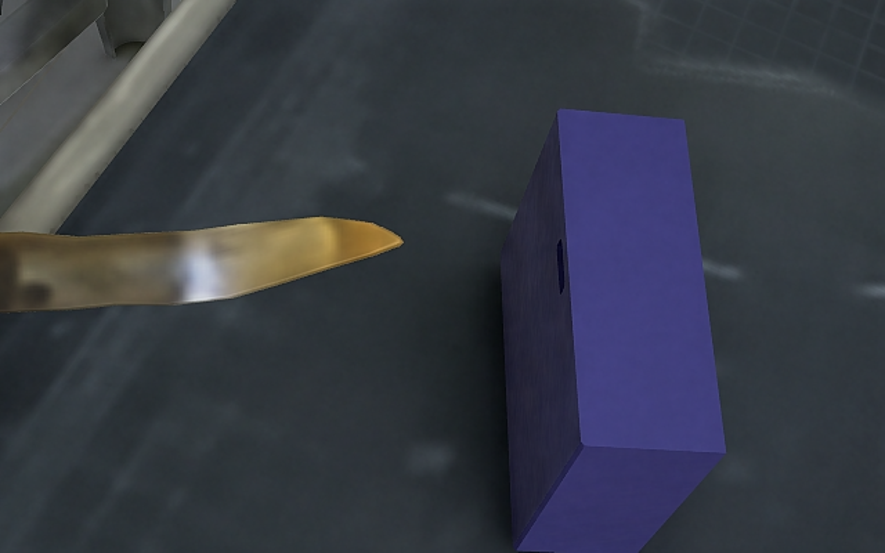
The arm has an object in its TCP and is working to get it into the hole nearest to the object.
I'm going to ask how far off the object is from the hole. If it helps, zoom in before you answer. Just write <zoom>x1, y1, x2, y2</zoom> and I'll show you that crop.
<zoom>210, 40, 680, 510</zoom>
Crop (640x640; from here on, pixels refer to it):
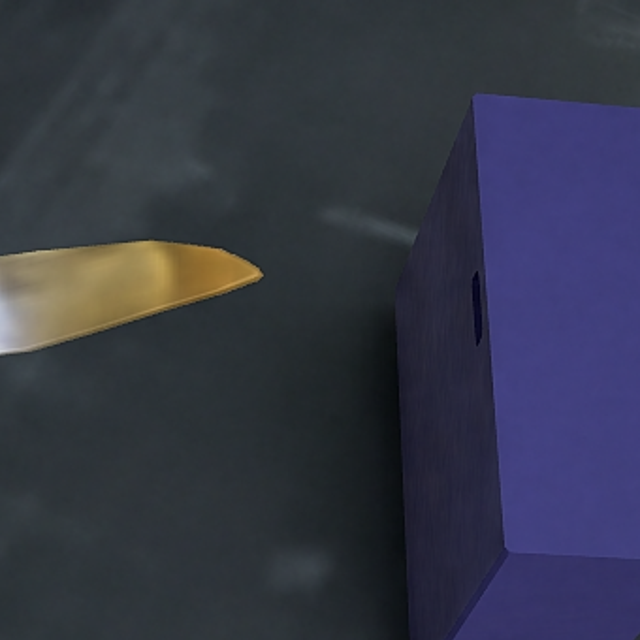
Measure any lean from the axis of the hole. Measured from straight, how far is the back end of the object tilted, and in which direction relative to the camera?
7°, away from the camera
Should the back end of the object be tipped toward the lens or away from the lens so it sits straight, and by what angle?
Toward the lens, 7°
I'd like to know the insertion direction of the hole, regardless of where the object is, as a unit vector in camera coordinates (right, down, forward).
[0.99, 0.07, 0.16]
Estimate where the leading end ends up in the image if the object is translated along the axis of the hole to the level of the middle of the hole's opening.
(495, 289)
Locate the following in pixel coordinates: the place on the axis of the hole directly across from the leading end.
(253, 290)
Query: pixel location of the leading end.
(263, 271)
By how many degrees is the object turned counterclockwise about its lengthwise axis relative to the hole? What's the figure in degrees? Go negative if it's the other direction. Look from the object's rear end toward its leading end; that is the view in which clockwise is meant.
-23
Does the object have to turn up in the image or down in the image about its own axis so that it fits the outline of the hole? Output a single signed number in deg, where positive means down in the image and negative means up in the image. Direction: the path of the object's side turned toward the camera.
-23
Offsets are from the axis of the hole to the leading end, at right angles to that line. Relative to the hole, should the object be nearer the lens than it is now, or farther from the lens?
Farther
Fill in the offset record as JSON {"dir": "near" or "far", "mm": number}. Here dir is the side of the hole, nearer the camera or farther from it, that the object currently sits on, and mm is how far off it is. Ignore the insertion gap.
{"dir": "near", "mm": 8}
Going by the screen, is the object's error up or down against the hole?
The error is up on the screen.
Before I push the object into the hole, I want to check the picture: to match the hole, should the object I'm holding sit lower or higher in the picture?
lower
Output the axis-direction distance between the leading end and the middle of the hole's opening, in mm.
28
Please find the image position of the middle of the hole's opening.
(477, 307)
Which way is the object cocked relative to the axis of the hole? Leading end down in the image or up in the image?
up
